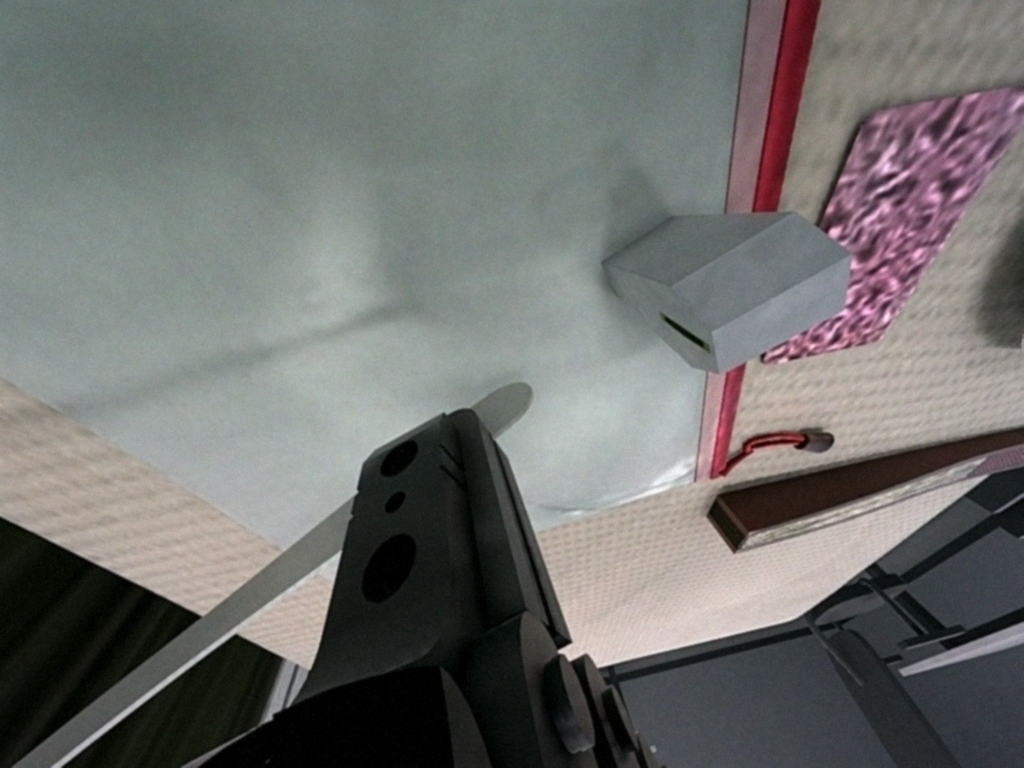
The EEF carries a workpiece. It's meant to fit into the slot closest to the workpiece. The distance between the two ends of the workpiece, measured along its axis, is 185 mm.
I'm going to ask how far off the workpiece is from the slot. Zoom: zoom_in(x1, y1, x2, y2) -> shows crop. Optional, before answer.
zoom_in(440, 140, 780, 480)
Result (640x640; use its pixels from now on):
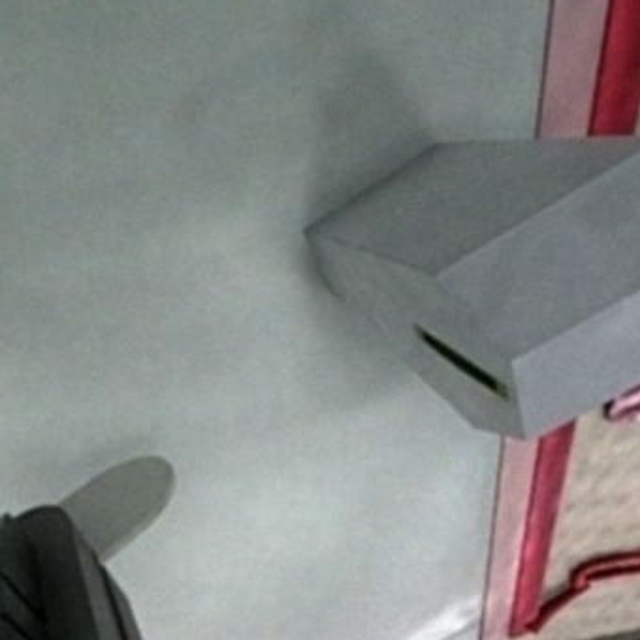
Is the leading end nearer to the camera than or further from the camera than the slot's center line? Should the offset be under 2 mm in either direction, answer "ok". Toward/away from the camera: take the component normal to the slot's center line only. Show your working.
Leading end at (169, 464), slot at (456, 360)
Gap along the axis ≈ 35.1 mm
Pushed straight in, it lands at (441, 303)
Its miss has a component of 17.8 px nearer to the camera
Scale that way ≈ 3.44 px/mm
Offset = 17.8 / 3.44 = 5.2 mm
Answer: Nearer
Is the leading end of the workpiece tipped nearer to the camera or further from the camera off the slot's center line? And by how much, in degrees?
Further, 20°
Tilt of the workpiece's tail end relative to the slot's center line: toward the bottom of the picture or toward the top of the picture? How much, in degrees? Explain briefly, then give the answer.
Leading end at (169, 464)
10 mm back along its center line: (103, 514)
If it were straight, that would be at (101, 504)
The difference has a component of 10.9 px toward the bottom of the picture
At about 8.19 px/mm, that's 10.9 / 8.19 = 1.3 mm
Its tail end leans asin(1.3 / 10) = 7° that way, so its leading end points toward the top of the picture
Answer: Down, 7°
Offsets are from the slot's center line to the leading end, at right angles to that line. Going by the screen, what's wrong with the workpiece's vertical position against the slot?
It's high
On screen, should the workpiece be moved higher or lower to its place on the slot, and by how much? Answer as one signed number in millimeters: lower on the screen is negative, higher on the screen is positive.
-6.4 mm
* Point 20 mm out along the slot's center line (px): (304, 446)
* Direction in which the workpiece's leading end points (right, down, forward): [0.79, -0.59, 0.17]
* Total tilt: 22°
